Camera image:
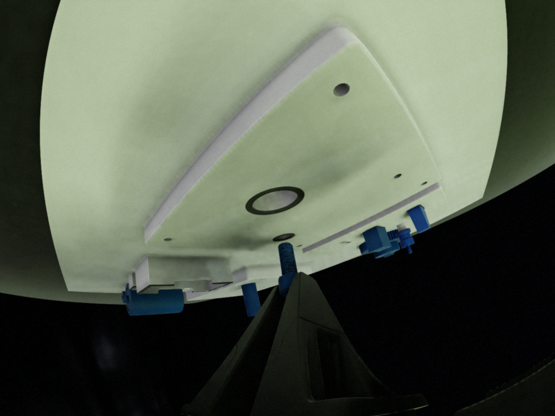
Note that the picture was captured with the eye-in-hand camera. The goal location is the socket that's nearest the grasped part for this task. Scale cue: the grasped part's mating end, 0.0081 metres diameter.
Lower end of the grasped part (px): (285, 246)
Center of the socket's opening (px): (283, 237)
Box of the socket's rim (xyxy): [276, 234, 291, 240]
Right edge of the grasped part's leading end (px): (292, 245)
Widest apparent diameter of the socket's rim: 16 px
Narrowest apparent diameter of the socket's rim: 4 px
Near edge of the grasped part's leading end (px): (284, 242)
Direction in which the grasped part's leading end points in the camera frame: [-0.11, -0.70, 0.71]
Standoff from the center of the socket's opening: 5.2 mm
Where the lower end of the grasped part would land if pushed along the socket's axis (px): (283, 237)

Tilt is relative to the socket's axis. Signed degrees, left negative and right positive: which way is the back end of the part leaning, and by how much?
-4°

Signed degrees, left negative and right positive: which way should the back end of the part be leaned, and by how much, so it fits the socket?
+4°

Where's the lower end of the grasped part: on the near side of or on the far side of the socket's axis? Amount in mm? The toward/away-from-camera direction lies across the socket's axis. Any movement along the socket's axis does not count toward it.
Far side, 0.3 mm

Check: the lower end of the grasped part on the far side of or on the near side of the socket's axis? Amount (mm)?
Far side, 0.3 mm

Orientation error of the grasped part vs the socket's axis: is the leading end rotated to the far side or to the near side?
Far side
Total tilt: 23°
